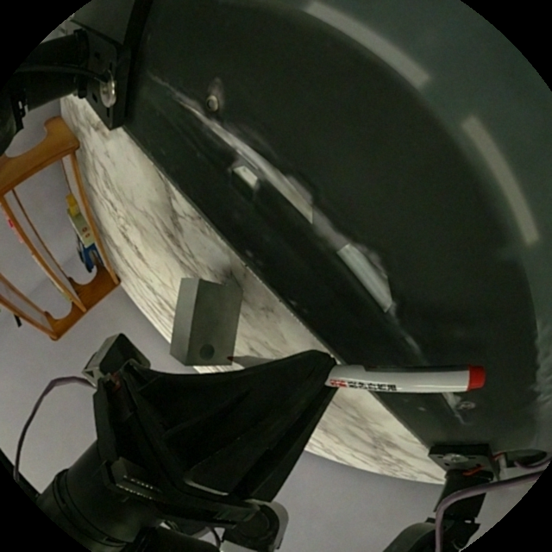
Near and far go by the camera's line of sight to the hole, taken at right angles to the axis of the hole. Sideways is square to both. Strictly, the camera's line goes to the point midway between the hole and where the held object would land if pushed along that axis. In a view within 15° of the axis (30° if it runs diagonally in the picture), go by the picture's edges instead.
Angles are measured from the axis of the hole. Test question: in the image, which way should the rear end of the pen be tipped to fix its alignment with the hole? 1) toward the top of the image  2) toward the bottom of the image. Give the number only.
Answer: 2

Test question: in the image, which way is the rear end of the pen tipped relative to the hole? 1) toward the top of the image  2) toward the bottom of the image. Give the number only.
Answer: 1

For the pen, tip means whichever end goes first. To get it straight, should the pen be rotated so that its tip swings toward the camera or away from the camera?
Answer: Away from the camera

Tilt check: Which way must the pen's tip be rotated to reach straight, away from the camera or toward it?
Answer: The tip must be rotated 4° away from the camera.

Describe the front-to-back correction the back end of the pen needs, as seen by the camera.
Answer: Leaning toward the camera

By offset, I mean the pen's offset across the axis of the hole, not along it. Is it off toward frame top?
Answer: Yes

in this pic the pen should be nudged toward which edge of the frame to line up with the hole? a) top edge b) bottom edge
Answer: b
